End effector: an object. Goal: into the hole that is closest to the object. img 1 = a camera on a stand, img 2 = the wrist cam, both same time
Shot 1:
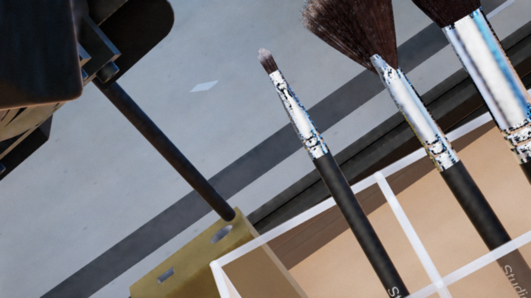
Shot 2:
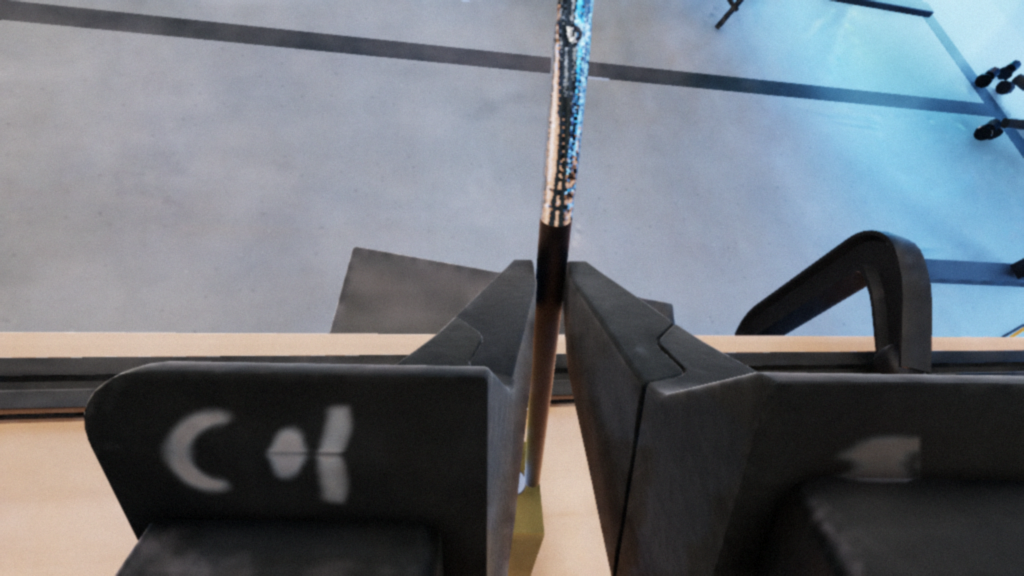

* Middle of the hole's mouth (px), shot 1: (221, 233)
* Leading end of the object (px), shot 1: (232, 218)
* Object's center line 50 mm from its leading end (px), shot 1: (132, 112)
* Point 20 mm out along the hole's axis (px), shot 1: (185, 189)
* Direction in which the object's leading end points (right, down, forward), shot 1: [0.64, 0.71, 0.29]
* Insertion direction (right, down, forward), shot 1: [0.58, 0.76, 0.29]
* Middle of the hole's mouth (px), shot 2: (511, 481)
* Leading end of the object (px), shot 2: (532, 481)
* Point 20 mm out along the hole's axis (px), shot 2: (517, 449)
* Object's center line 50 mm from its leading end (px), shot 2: (540, 390)
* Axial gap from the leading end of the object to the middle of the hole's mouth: 2.4 mm
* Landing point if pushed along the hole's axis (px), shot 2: (531, 485)
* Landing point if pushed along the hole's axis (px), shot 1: (236, 223)

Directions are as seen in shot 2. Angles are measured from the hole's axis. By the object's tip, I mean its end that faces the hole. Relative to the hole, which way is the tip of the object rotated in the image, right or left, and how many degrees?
Right, 4 degrees

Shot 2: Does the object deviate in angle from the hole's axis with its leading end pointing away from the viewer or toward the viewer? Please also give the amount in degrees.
Away, 2°

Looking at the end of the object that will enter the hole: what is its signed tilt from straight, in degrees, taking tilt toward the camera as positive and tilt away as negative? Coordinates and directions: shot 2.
-2°

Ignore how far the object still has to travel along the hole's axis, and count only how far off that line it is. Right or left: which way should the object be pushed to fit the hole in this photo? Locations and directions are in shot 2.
It should be pushed to the left.

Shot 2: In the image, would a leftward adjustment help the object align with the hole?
Yes

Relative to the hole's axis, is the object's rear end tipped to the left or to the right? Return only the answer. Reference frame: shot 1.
Left

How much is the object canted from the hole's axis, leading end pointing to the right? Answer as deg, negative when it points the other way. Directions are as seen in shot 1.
5
